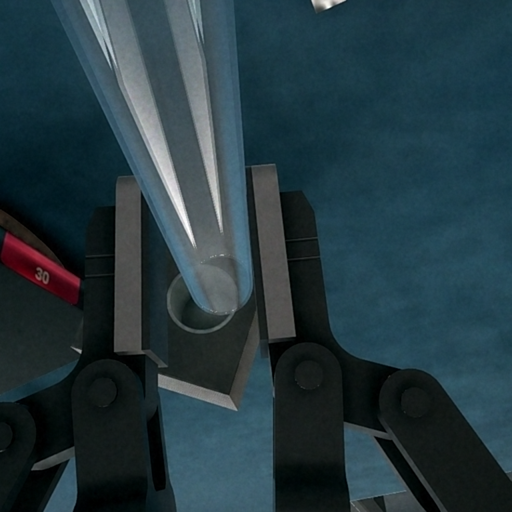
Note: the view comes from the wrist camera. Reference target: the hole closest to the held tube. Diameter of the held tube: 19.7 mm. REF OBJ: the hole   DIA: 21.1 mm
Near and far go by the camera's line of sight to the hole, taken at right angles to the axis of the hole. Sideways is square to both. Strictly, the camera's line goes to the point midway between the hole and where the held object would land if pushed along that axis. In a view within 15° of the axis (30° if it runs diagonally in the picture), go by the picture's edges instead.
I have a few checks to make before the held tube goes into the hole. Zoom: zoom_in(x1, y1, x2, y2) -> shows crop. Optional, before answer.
zoom_in(140, 180, 350, 390)
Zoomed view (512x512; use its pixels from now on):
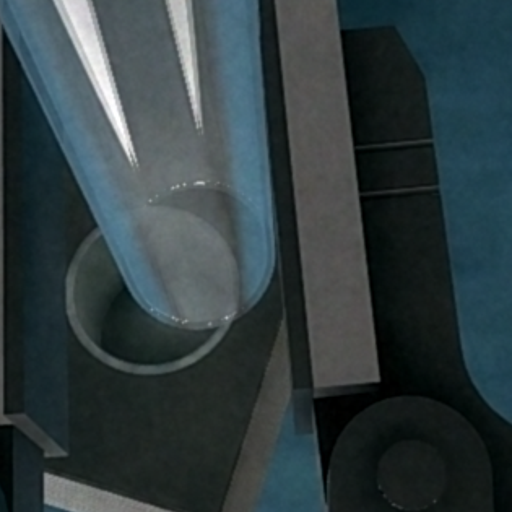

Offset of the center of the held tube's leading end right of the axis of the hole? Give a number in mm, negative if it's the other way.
7

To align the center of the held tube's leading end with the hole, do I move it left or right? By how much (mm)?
7 mm left

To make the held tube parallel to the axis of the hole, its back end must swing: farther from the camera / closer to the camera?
Farther

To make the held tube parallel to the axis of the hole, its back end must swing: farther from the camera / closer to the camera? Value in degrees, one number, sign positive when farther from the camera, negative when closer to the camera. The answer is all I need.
4
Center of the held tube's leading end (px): [198, 254]
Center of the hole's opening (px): [152, 288]
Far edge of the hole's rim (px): [127, 218]
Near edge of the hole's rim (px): [177, 360]
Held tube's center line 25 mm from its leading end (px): [183, 196]
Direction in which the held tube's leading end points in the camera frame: [0.01, 0.30, 0.95]
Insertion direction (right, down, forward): [0.04, 0.36, 0.93]
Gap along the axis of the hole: 9 mm
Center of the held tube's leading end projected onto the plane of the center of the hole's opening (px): [204, 275]
